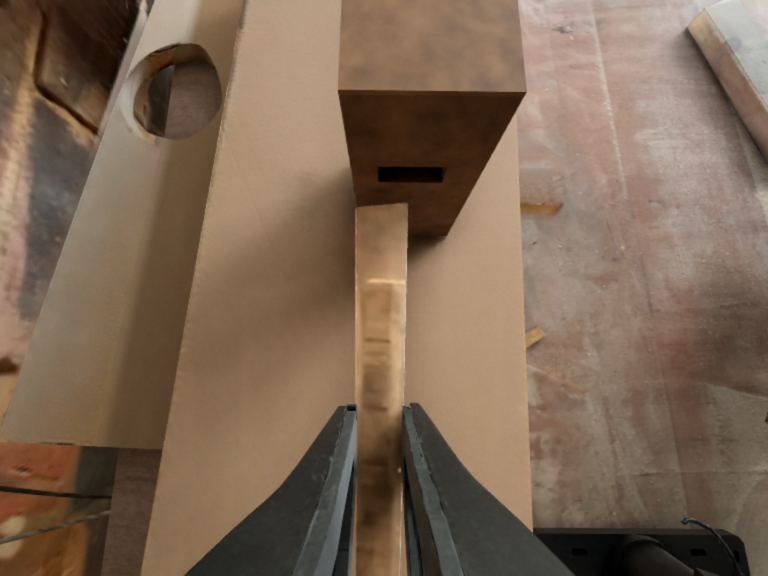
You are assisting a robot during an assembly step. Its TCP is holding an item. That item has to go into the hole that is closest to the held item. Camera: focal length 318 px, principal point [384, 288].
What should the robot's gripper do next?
Swing the item's tail end 6° to the near side, pivoting on its leading end. Move the item 9.1 mm right. Then slide it straight in.
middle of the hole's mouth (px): [411, 175]
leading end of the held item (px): [382, 204]
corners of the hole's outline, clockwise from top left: [377, 166], [447, 167], [442, 182], [377, 182]
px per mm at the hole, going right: 3.1
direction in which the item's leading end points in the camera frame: [-0.01, -1.00, 0.10]
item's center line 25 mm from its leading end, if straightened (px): [382, 281]
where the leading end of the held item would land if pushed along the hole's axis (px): [382, 177]
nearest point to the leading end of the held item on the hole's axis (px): [411, 202]
